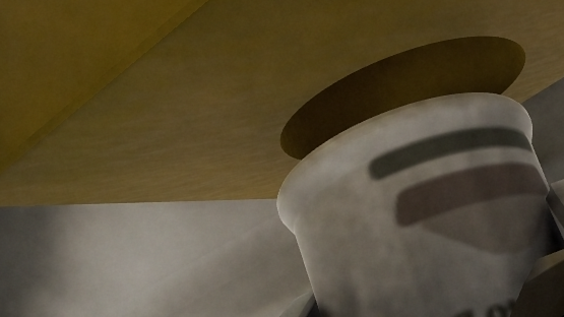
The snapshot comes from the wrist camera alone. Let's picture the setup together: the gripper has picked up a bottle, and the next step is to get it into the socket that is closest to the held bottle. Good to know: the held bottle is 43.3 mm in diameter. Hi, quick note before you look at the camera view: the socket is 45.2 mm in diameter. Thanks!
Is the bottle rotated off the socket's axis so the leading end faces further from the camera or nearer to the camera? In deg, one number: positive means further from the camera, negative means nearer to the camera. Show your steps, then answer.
If it were straight, the bottle would be seen about 74° from end-on
It's seen about 69° from end-on
Its tail end leans 74 - 69 = 5° nearer to the camera, so its leading end points further from the camera
Final answer: 5

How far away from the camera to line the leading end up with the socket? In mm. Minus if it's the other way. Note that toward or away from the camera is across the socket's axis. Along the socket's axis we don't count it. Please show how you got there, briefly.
Leading end at (405, 161), socket at (407, 104)
Gap along the axis ≈ 10.9 mm
Pushed straight in, it lands at (384, 103)
Its miss has a component of 8.8 px nearer to the camera
Scale that way ≈ 1.99 px/mm
Offset = 8.8 / 1.99 = 4.4 mm
Final answer: 4.4

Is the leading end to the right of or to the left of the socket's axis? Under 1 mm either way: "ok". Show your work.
Leading end at (405, 161), socket at (407, 104)
Gap along the axis ≈ 10.9 mm
Pushed straight in, it lands at (384, 103)
Its miss has a component of 21.1 px to the left
Scale that way ≈ 5.82 px/mm
Offset = 21.1 / 5.82 = 3.6 mm
Final answer: Left

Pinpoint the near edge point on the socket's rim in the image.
(390, 56)

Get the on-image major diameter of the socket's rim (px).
261

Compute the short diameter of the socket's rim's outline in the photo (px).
89

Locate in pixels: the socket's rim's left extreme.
(284, 151)

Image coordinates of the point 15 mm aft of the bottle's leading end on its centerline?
(436, 246)

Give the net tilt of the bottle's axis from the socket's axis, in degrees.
5
